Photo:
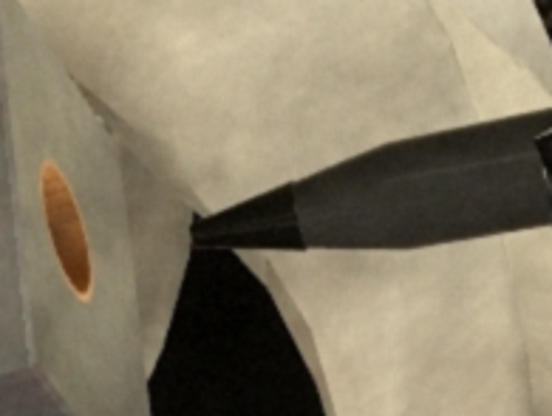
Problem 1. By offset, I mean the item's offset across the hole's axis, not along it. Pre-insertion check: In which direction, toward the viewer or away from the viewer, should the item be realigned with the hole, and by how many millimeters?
Toward the viewer, 5.7 mm

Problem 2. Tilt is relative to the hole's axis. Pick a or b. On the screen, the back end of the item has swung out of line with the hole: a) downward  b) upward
a

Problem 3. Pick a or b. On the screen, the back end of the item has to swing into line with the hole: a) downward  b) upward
b

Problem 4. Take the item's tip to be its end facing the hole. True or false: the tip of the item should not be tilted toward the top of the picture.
True

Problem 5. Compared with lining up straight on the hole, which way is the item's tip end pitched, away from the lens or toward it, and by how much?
Toward the lens, 7°

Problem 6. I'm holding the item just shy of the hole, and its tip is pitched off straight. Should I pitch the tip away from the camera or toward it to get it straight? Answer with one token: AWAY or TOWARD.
AWAY

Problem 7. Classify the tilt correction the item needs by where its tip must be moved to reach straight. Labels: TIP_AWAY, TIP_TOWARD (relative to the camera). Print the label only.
TIP_AWAY

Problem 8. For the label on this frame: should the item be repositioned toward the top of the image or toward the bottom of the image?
Top

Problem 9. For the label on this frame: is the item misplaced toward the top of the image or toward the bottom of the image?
Bottom
